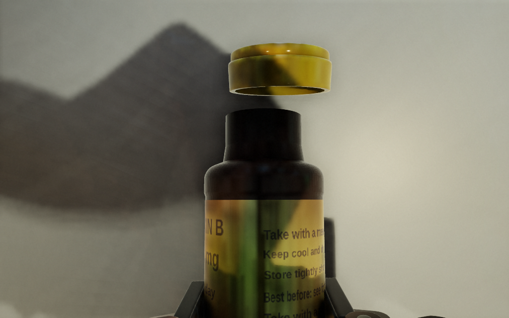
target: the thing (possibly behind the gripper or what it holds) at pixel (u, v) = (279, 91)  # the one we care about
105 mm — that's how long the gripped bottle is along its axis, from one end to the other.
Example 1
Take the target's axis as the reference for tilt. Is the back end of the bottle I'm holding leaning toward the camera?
Yes.
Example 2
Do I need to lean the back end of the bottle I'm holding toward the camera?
No.
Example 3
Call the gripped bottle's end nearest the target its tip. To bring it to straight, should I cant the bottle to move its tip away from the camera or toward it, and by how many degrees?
Tip toward the camera, 11°
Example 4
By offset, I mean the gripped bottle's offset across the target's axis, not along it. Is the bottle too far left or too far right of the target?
left
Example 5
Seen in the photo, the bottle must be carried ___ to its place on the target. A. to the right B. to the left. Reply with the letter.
A
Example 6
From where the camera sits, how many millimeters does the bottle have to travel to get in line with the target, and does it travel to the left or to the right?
6.6 mm, to the right
